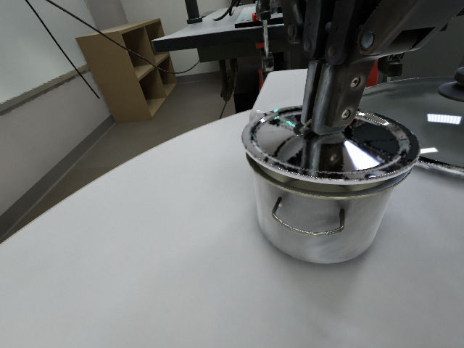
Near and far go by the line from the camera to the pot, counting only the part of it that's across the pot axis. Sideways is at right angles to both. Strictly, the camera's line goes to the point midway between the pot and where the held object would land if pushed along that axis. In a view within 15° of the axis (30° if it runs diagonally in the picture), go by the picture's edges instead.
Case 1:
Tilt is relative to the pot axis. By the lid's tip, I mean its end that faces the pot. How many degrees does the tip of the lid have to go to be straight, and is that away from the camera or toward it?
4°, away from the camera
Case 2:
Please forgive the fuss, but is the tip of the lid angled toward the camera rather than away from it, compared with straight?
Yes
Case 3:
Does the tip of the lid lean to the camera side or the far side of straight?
It leans to the camera side, by 4°.
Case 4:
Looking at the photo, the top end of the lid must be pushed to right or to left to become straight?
left
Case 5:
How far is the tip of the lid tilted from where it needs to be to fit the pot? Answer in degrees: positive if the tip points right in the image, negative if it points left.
-2°
